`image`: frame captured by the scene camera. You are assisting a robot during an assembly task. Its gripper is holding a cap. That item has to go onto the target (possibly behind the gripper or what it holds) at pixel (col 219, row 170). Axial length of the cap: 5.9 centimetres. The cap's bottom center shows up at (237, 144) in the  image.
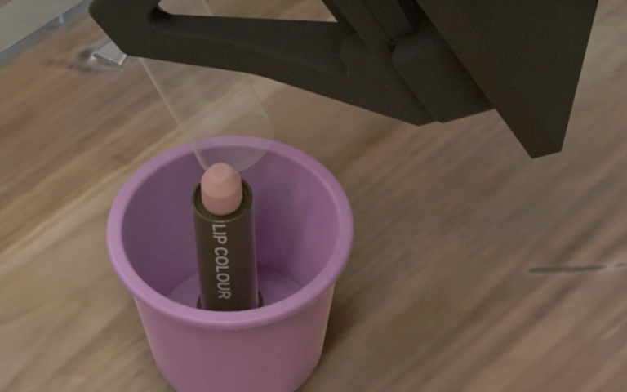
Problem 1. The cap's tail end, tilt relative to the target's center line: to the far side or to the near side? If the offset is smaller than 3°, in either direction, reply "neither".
far side

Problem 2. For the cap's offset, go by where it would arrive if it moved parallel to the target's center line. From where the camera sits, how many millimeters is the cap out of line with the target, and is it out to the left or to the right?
4 mm, to the right

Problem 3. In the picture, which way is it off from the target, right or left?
right

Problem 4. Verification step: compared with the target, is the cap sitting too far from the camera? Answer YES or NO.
NO

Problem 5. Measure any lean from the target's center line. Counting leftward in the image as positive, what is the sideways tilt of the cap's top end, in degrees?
20.4°

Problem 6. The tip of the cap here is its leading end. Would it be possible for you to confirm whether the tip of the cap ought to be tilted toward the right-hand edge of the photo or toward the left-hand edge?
It ought to be tilted toward the left-hand edge.

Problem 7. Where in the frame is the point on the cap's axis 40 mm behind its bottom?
(164, 15)

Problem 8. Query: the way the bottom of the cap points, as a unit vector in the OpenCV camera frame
[0.36, 0.68, 0.64]

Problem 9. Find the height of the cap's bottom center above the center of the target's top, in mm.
13 mm

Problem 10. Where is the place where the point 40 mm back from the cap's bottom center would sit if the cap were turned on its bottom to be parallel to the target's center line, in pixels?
(229, 17)

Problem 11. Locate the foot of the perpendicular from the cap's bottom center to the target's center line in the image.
(217, 133)

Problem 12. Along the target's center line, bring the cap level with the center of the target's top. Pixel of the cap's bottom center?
(239, 181)
